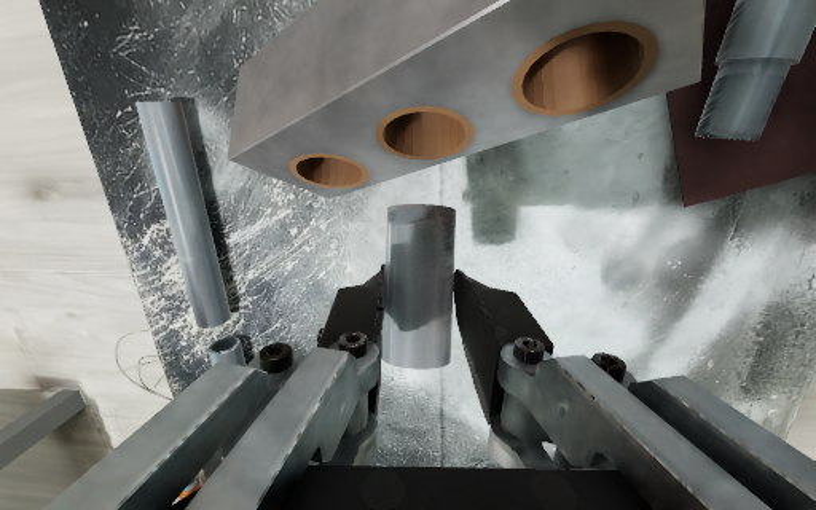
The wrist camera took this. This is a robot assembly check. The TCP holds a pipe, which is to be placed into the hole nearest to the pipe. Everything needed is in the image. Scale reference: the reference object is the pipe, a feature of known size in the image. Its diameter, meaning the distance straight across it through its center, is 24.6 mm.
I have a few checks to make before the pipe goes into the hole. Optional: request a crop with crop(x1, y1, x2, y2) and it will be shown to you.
crop(150, 20, 560, 430)
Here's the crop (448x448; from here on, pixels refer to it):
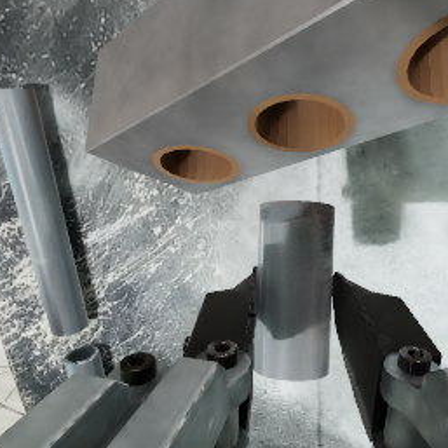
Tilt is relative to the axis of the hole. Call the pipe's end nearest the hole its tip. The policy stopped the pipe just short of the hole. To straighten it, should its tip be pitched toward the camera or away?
Its tip should be pitched away from the camera.
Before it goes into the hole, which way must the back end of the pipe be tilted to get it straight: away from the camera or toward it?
The back end must be tilted 11° toward the camera.
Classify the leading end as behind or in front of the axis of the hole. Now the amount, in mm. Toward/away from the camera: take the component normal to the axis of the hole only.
behind, 13.6 mm
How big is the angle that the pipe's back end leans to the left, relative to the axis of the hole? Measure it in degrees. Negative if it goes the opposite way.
1
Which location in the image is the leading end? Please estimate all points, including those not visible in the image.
(297, 206)
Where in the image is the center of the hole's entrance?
(299, 126)
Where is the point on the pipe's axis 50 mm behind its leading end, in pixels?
(291, 359)
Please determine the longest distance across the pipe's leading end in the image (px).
75 px
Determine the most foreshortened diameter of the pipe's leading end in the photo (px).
12 px
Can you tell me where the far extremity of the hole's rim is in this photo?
(299, 148)
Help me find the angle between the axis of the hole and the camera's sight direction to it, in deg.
59°
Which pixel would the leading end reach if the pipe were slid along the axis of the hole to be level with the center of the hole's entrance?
(298, 148)
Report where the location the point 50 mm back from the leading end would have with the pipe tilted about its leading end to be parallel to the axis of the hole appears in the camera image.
(295, 364)
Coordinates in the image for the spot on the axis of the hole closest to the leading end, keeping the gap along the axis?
(299, 191)
